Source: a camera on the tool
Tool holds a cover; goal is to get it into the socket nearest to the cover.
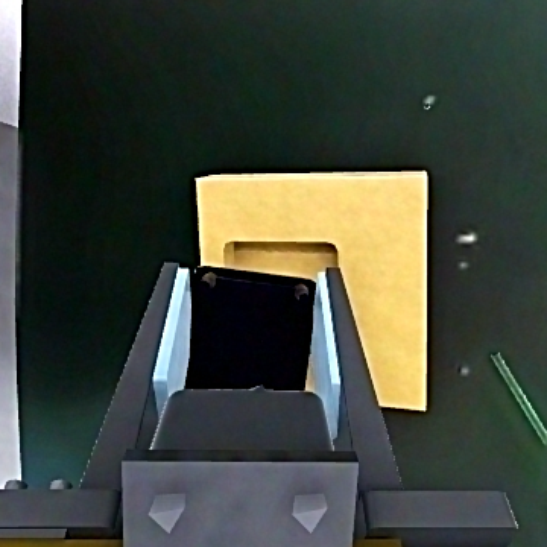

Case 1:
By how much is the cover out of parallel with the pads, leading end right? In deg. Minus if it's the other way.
+1
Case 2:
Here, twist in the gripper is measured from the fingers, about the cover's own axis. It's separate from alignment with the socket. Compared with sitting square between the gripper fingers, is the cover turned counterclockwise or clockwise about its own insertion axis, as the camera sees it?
Clockwise
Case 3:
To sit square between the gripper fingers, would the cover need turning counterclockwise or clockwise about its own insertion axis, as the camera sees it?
Counterclockwise
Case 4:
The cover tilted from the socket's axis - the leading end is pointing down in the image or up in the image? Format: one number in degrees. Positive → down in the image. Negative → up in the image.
+10
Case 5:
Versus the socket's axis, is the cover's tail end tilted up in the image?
Yes
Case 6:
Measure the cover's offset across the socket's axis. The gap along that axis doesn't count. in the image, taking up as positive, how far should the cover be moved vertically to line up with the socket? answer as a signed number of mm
+3.1 mm
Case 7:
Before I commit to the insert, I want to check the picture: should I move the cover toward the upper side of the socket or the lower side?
Move it toward the upper side in the picture.
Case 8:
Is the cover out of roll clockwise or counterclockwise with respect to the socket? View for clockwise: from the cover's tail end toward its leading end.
Clockwise
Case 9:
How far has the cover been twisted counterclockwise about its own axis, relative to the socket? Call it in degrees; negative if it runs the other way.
-9
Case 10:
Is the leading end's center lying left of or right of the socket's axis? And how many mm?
3.8 mm left
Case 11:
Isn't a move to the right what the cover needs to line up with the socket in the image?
Yes
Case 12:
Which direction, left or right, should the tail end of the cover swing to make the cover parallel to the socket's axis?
Left
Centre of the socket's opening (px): x=280, y=304
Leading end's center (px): x=248, y=340
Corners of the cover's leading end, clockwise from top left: x=195, y=262, x=319, y=279, x=300, y=418, x=175, y=402
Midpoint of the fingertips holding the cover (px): x=251, y=303
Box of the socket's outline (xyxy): [222, 240, 340, 369]
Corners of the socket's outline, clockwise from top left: x=222, y=240, x=337, y=242, x=340, y=369, x=229, y=360
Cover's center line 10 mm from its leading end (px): x=246, y=349
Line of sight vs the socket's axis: 25°
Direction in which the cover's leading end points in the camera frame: [-0.04, 0.02, 1.00]
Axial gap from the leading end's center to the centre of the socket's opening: 26.1 mm
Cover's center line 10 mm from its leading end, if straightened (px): x=237, y=354
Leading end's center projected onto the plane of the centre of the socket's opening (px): x=270, y=311
